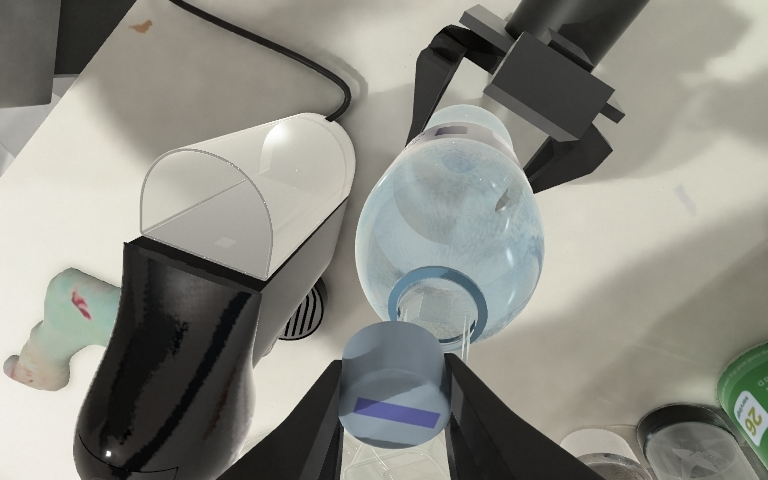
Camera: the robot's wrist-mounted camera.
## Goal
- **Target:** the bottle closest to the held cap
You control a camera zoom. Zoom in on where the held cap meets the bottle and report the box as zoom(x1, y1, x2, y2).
zoom(260, 240, 500, 480)
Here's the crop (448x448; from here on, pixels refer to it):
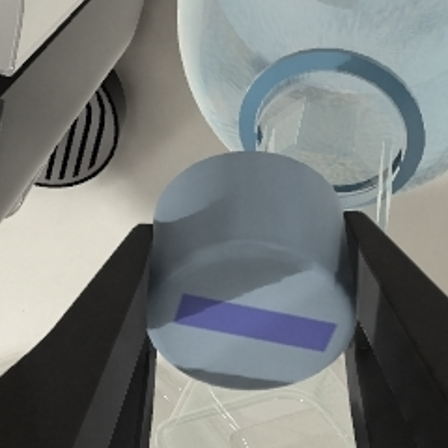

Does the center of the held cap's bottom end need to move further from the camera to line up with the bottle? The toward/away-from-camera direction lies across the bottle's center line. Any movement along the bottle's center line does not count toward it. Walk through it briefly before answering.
Leading end at (248, 226), bottle at (319, 202)
Gap along the axis ≈ 7.0 mm
Pushed straight on, it lands at (257, 197)
Its miss has a component of 9.4 px further from the camera
Scale that way ≈ 5.1 px/mm
Offset = 9.4 / 5.1 = 1.8 mm
Answer: No

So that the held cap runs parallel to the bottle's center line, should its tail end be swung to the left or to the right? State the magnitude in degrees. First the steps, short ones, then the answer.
Leading end at (248, 226)
10 mm back along its center line: (250, 280)
If it were straight, that would be at (235, 276)
The difference has a component of 15.0 px to the right
At about 7.34 px/mm, that's 15.0 / 7.34 = 2.0 mm
Its tail end leans asin(2.0 / 10) = 12° that way, so its leading end points to the left
Answer: Left, 12°
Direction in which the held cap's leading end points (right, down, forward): [0.01, -0.46, 0.89]
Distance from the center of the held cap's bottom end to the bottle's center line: 9.7 mm
